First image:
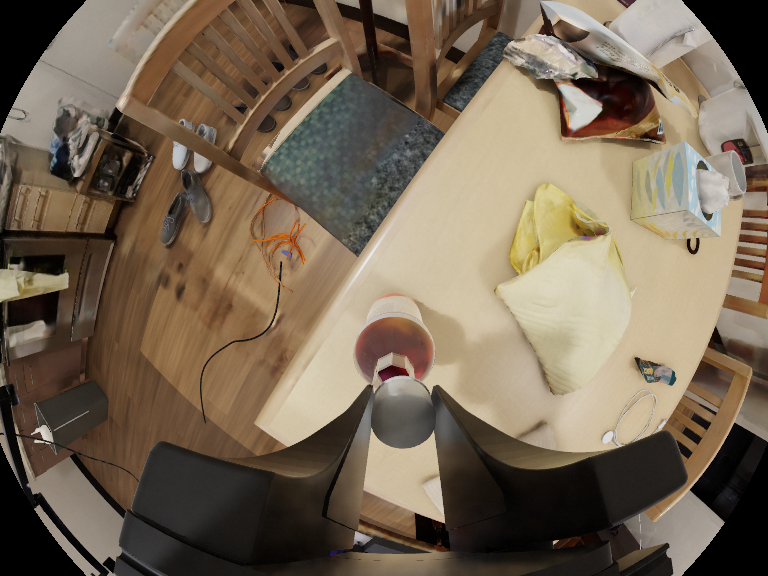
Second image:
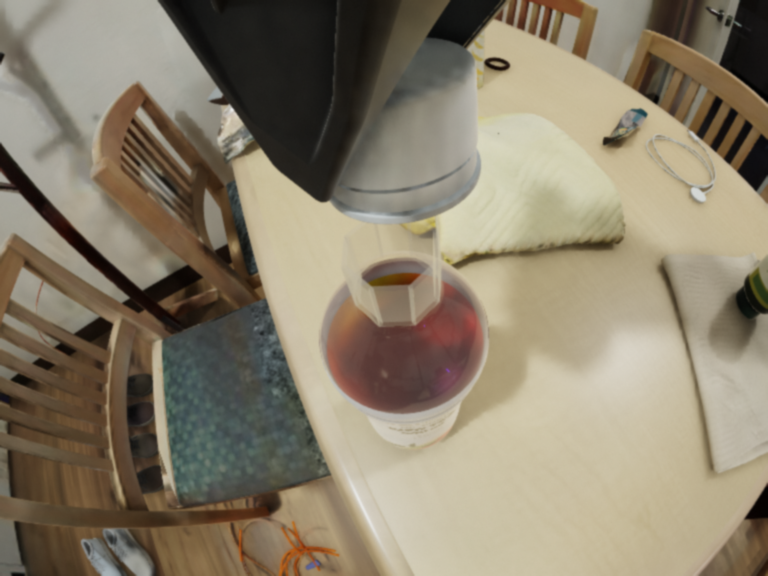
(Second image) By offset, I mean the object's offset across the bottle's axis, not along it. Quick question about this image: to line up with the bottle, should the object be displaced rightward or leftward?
It should be displaced leftward.
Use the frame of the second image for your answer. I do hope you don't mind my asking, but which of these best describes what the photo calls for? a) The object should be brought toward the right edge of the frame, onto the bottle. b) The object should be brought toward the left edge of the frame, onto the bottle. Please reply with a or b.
b
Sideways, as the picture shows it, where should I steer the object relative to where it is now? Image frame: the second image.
Further left
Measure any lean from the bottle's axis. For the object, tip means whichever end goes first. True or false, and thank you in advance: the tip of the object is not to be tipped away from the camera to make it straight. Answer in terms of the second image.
False
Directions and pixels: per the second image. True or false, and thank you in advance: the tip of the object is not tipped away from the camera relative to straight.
True
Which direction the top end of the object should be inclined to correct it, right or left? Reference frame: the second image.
It should be inclined to the right.
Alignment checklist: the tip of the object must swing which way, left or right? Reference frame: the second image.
left
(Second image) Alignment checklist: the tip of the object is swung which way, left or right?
right
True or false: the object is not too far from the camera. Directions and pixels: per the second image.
False
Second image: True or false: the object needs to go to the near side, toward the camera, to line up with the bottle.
True
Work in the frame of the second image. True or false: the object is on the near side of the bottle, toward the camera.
False
